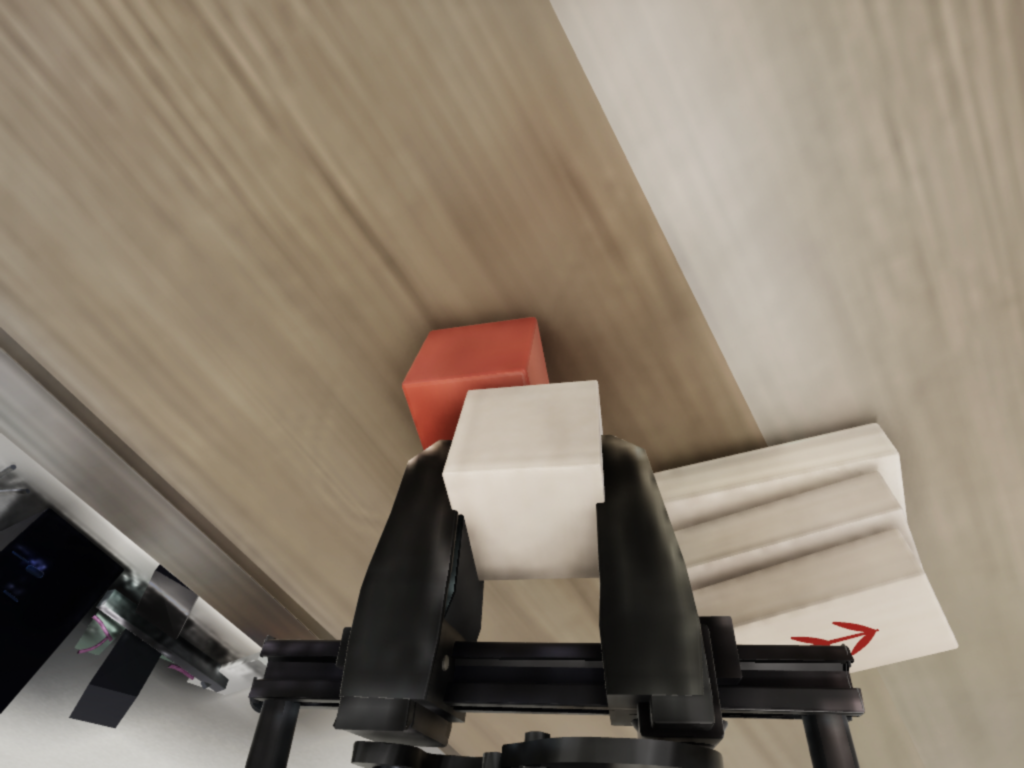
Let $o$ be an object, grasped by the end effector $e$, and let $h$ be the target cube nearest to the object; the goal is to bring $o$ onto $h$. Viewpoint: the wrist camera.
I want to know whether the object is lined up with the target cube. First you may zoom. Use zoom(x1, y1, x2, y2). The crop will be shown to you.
zoom(270, 140, 770, 640)
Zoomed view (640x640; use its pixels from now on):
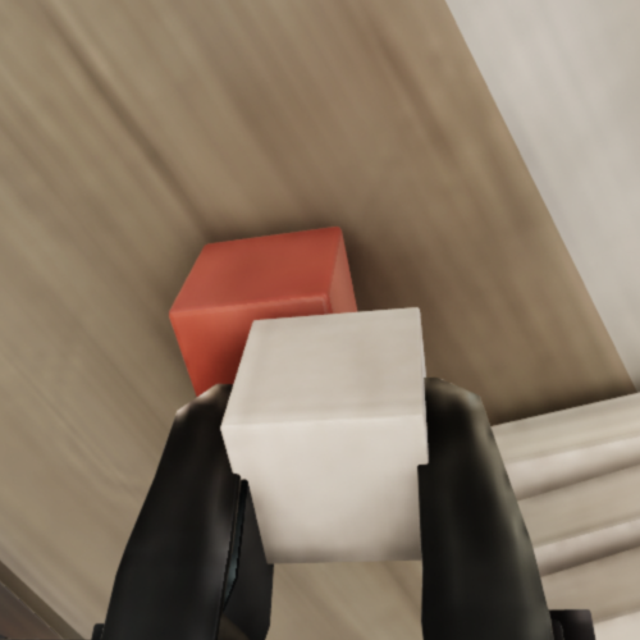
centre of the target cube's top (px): [263, 371]
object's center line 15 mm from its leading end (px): [339, 436]
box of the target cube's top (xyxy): [164, 293, 356, 438]
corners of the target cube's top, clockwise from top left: [164, 312], [327, 293], [356, 426], [208, 438]
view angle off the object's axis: 37°
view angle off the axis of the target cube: 37°
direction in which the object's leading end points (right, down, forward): [0.10, -0.52, 0.85]

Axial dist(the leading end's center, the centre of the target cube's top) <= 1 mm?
yes
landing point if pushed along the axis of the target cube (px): [345, 378]

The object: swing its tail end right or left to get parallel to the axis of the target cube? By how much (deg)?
1° left

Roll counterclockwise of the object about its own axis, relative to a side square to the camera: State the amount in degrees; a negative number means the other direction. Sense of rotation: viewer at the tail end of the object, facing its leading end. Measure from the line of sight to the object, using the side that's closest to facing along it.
12

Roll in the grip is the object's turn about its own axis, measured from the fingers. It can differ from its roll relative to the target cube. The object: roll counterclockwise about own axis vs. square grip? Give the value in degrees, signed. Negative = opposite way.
1

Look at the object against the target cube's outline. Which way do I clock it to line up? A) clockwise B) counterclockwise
B
